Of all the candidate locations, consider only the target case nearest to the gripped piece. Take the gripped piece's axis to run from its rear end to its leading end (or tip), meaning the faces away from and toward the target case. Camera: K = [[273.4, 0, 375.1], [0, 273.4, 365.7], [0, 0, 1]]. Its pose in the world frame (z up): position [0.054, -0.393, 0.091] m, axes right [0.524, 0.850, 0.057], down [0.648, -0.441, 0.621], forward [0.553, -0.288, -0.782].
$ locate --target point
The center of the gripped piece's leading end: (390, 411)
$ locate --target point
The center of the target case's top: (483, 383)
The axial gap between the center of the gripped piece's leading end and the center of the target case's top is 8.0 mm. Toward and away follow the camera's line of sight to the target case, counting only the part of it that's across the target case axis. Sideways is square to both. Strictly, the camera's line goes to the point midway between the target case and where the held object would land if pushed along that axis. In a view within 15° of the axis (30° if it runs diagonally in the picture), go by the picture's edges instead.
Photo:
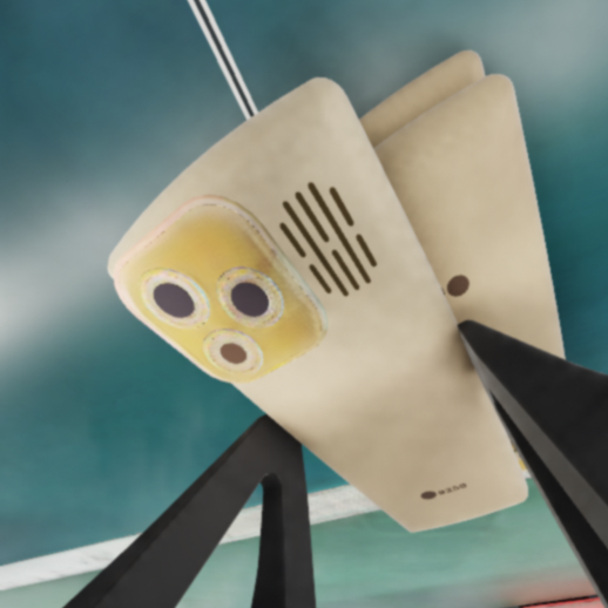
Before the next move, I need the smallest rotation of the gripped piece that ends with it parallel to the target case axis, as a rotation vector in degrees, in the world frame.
[0, 2, 0]
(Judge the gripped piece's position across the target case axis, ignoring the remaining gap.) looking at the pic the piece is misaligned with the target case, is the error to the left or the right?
to the left
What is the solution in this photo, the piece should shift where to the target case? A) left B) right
B
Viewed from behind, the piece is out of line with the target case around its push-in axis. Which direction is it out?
Clockwise
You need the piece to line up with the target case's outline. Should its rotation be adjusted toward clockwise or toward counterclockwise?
It should be adjusted toward counterclockwise.
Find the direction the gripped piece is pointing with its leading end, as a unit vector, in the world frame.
[0.03, 0.00, -1.00]
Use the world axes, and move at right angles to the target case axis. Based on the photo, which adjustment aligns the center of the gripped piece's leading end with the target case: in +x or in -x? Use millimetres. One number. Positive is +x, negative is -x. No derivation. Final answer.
14.3
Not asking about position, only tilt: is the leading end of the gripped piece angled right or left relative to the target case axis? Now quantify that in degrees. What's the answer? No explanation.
Right, 1°
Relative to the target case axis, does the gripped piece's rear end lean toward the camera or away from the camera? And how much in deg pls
Toward, 2°
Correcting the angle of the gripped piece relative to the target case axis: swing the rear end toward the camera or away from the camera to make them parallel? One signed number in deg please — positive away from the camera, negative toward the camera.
2
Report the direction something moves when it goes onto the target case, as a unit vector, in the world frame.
[0.00, 0.00, -1.00]
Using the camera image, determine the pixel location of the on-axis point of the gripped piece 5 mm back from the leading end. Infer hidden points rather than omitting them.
(391, 424)
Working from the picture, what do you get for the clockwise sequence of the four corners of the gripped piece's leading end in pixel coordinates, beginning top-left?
(96, 255), (335, 40), (529, 485), (406, 521)
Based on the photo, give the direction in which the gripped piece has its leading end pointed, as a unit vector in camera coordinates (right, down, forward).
[-0.04, -0.60, 0.80]
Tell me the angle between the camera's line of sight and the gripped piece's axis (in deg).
47°
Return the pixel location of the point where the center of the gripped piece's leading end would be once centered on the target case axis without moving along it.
(493, 401)
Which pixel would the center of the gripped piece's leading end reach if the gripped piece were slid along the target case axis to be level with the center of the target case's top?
(387, 392)
